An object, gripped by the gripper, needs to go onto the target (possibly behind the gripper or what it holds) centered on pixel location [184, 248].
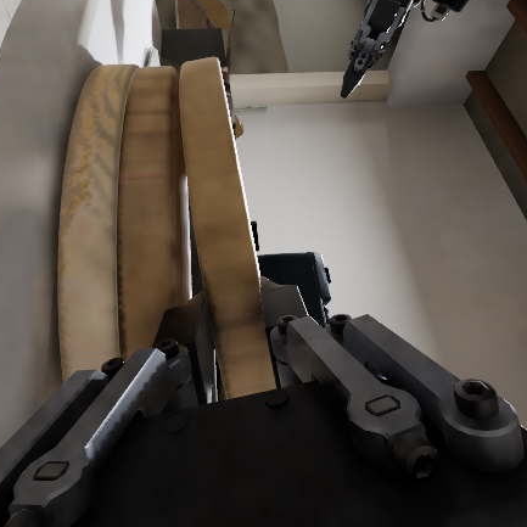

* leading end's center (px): x=219, y=244
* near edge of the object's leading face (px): x=196, y=248
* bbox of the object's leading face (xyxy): [178, 64, 253, 463]
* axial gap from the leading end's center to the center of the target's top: 19.5 mm
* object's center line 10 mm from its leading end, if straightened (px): x=236, y=242
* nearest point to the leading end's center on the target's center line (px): x=219, y=246

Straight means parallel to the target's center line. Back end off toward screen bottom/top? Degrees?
Toward screen top, 7°

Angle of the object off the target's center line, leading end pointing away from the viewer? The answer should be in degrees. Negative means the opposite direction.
6

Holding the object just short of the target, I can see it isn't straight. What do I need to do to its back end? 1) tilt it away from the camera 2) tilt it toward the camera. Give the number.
1

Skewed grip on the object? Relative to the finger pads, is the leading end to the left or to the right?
left
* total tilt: 9°
